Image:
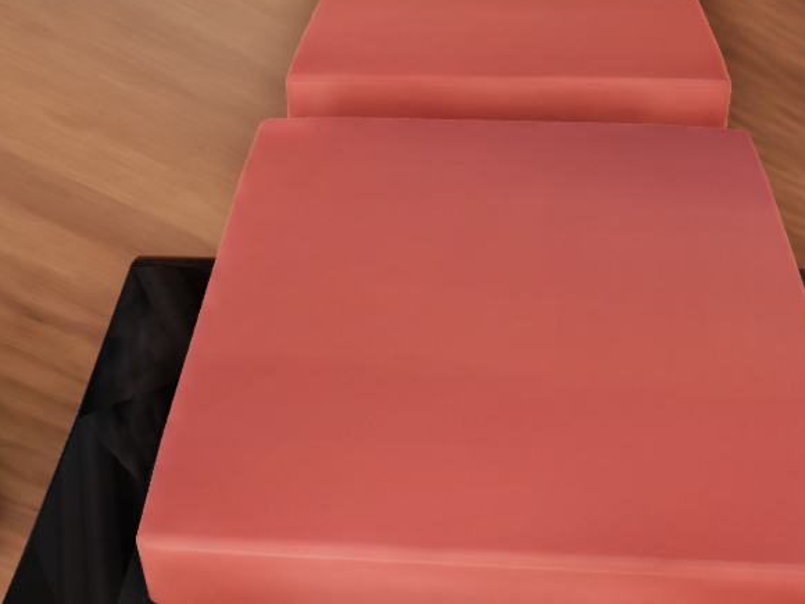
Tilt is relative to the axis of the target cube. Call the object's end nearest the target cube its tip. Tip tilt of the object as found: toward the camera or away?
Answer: As found, the tip is tilted 8° toward the camera.
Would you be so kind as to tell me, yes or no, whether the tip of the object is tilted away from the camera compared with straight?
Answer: No
